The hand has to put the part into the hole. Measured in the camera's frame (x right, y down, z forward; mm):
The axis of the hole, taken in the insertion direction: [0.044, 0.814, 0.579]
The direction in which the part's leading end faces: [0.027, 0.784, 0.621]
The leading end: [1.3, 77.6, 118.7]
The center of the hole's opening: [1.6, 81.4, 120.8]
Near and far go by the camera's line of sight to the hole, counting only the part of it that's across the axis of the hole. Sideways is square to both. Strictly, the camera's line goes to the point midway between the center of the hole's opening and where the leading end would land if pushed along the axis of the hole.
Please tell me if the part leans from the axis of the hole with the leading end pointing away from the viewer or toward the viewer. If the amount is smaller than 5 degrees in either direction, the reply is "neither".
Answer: neither

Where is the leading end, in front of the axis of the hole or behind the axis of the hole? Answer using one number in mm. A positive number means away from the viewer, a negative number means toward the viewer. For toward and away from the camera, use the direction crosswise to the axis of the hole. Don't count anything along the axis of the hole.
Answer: +0.5

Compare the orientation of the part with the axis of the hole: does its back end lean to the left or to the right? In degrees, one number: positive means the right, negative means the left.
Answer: +1
